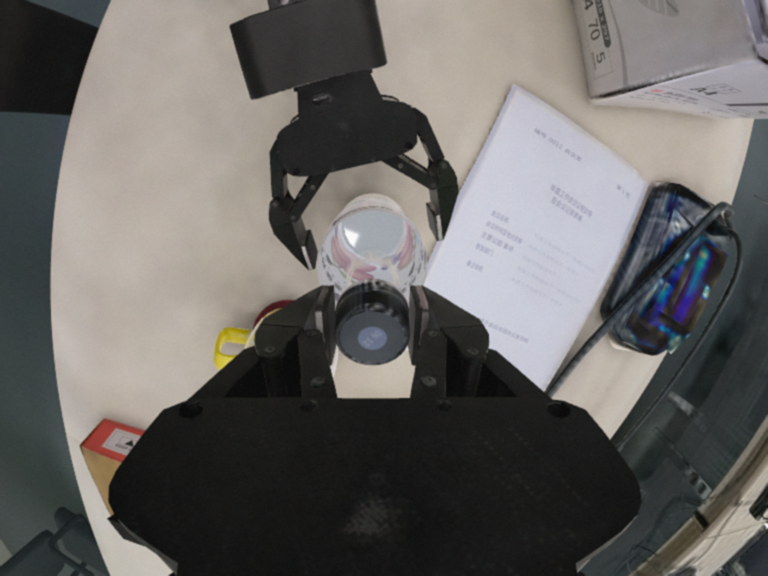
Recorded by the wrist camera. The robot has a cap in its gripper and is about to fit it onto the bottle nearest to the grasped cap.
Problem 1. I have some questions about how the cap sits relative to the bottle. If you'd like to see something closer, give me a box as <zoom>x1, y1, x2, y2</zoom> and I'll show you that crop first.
<zoom>310, 250, 440, 380</zoom>
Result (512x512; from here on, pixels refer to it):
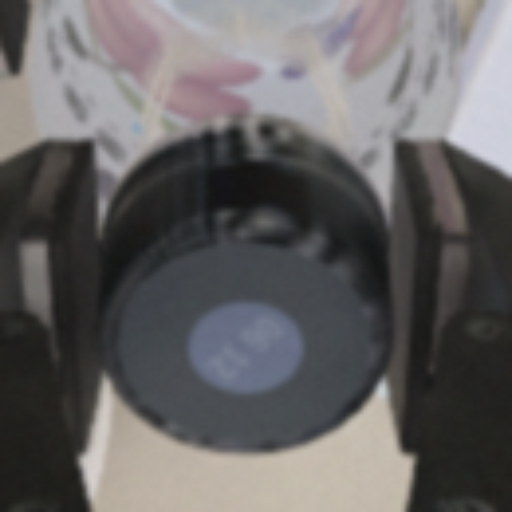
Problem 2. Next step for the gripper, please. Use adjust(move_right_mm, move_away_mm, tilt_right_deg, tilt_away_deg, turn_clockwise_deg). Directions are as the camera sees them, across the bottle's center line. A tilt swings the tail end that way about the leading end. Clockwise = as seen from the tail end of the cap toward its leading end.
adjust(0.1, -5.1, 0, -11, 0)
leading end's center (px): (244, 237)
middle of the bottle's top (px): (244, 144)
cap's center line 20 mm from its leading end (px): (244, 346)
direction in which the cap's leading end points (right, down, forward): [-0.03, -0.49, 0.87]
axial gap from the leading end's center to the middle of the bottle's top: 17.5 mm
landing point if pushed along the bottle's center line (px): (244, 184)
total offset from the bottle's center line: 5.1 mm
